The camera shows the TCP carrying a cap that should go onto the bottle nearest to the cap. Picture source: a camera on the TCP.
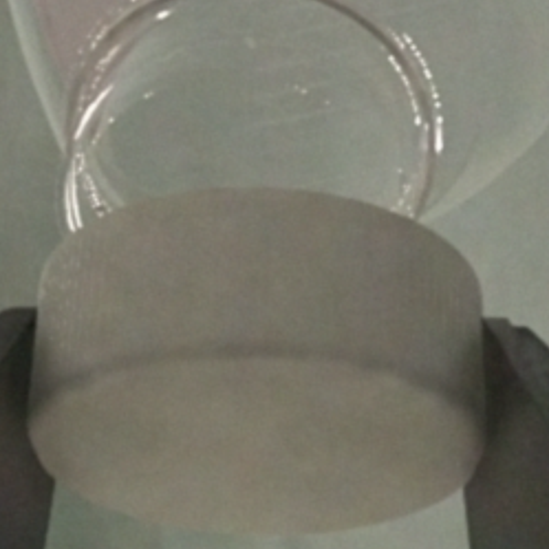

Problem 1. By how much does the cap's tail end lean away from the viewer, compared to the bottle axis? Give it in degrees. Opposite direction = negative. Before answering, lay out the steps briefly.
Leading end at (260, 303)
10 mm back along its center line: (257, 398)
If it were straight, that would be at (252, 367)
The difference has a component of 37.3 px away from the viewer
At about 8.58 px/mm, that's 37.3 / 8.58 = 4.3 mm
Its tail end leans asin(4.3 / 10) = 25° that way, so its leading end points toward the viewer
=> 25

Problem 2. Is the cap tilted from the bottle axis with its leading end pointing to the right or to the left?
left

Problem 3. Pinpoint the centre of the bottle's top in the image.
(236, 223)

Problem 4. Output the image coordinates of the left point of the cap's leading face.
(40, 288)

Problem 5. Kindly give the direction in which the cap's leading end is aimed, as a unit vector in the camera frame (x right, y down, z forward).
[0.03, -0.81, 0.59]

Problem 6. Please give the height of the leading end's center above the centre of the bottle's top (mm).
13.7

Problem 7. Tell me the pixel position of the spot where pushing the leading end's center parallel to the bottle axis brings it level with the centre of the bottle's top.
(271, 227)
